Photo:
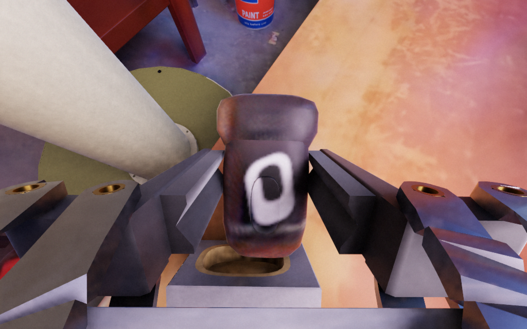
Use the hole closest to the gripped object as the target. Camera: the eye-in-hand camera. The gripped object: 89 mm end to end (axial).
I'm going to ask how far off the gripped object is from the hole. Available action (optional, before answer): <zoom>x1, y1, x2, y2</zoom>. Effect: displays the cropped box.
<zoom>140, 39, 430, 329</zoom>
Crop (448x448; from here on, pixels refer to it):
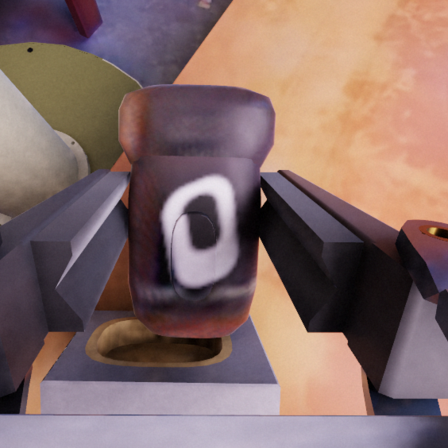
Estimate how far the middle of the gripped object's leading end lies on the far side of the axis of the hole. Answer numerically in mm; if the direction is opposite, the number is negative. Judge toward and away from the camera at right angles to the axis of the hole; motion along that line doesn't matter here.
6.0
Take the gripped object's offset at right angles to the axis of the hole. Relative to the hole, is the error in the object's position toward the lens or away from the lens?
Away from the lens
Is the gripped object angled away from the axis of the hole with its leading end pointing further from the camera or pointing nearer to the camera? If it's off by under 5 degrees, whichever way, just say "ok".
ok
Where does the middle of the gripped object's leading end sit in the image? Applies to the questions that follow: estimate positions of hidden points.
[190, 327]
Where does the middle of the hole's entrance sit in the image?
[160, 338]
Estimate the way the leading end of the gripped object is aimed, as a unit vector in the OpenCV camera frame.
[-0.03, 0.99, 0.10]
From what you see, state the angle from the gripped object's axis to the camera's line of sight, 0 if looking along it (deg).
58.0 degrees
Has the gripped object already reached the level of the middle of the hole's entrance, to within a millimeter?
yes
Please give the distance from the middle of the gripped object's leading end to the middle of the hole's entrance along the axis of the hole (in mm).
0.4 mm
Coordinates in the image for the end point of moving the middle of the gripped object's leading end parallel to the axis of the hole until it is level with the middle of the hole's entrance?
[190, 328]
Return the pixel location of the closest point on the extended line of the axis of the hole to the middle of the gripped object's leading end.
[160, 337]
